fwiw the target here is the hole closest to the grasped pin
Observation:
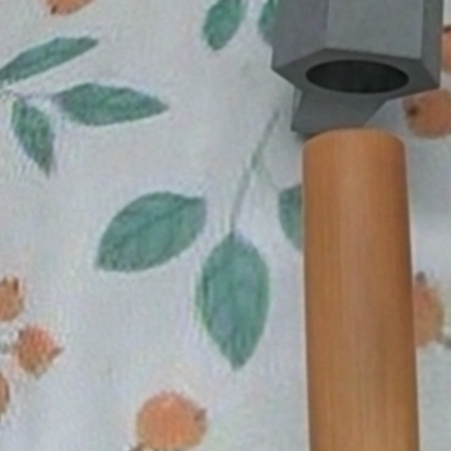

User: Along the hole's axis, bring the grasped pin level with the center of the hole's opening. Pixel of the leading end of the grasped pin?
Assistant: (359, 63)
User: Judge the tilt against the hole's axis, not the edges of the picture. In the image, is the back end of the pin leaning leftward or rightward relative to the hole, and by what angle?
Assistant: Rightward, 5°
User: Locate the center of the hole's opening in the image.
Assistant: (357, 77)
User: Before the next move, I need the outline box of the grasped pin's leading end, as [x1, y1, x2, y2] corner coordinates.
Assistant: [301, 126, 405, 164]
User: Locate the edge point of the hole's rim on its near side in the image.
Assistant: (358, 59)
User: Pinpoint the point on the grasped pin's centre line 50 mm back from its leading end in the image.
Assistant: (360, 349)
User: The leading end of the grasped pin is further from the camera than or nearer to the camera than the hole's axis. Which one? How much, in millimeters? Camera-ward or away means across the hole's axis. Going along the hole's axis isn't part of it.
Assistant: Nearer, 11.7 mm
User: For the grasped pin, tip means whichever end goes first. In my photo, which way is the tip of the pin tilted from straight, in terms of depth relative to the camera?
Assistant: Away from the camera
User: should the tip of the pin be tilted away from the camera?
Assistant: no
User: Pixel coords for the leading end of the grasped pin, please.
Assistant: (353, 146)
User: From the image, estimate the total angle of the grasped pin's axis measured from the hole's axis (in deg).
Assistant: 9 degrees
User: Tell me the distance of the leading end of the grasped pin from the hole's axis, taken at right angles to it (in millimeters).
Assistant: 11.7 mm
